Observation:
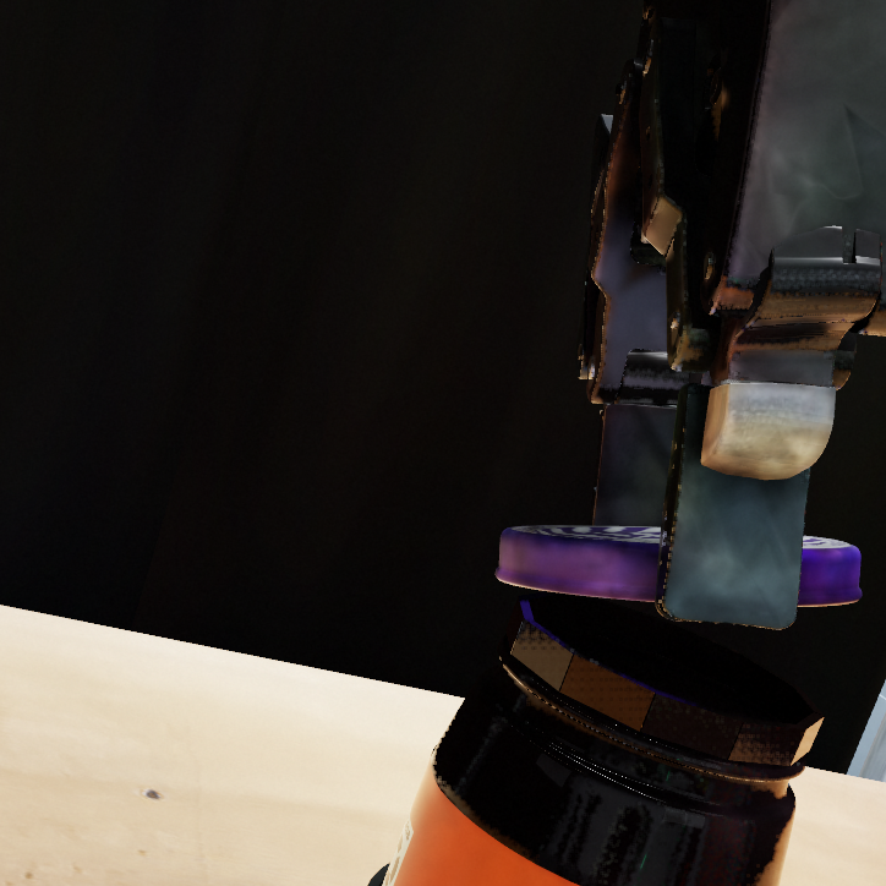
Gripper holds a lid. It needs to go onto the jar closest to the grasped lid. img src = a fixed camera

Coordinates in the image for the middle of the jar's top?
(668, 654)
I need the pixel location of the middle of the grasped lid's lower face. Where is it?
(673, 586)
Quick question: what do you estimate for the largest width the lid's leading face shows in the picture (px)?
366 px
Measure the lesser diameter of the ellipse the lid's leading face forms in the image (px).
30 px
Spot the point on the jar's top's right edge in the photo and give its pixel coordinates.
(824, 715)
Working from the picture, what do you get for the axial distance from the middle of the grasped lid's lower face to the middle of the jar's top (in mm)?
12.2 mm
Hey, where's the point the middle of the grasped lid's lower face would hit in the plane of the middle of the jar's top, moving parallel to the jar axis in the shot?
(649, 645)
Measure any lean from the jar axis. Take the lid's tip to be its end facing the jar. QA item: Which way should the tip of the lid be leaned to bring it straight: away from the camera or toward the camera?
The tip should be leaned 5° away from the camera.
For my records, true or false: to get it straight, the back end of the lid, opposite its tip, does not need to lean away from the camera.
True
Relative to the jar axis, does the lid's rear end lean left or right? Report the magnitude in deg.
Left, 18°
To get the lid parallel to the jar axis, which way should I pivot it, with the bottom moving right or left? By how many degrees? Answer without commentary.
Left, 18°
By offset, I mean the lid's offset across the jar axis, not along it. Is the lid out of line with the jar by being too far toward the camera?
No
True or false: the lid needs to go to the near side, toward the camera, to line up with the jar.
True
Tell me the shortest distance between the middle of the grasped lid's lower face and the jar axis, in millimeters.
4.1 mm
